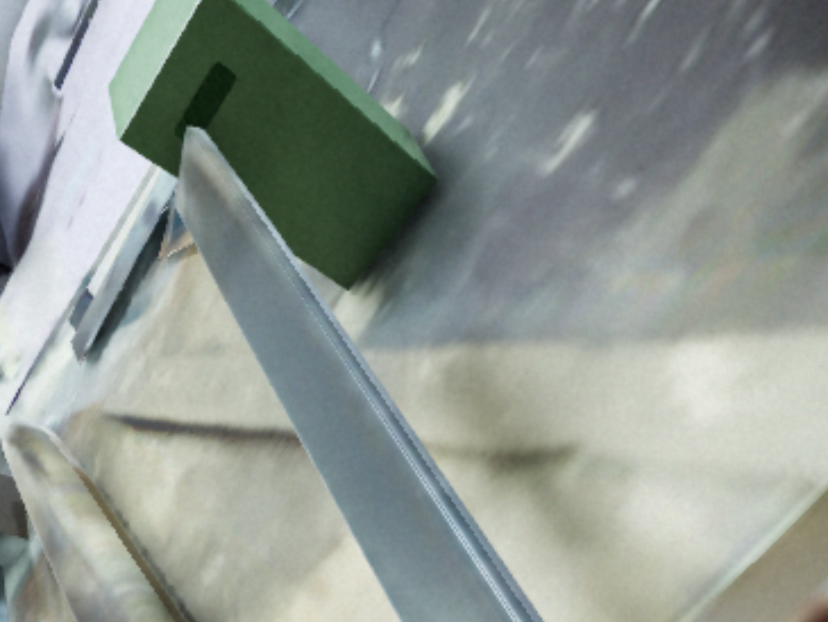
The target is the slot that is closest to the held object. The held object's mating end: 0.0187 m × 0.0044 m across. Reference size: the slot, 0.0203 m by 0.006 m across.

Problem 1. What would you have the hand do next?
Tilt the held object's rear end 8 degrees left and 3 degrees to the far side, pivoting on its leading end. Roll it 20 degrees clockwise, as seen from its rear end. Move the held object 7.5 mm right and 1.8 mm to the near side. Then guide it straight in.
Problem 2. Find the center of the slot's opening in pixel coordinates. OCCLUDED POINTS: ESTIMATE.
[204, 105]
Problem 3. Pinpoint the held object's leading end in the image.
[189, 170]
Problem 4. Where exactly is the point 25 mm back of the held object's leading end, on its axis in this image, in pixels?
[220, 220]
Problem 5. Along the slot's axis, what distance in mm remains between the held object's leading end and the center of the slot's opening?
24.5 mm
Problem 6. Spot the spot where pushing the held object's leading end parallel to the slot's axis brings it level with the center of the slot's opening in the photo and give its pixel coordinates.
[175, 119]
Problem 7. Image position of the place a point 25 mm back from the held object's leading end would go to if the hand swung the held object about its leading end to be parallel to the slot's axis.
[206, 229]
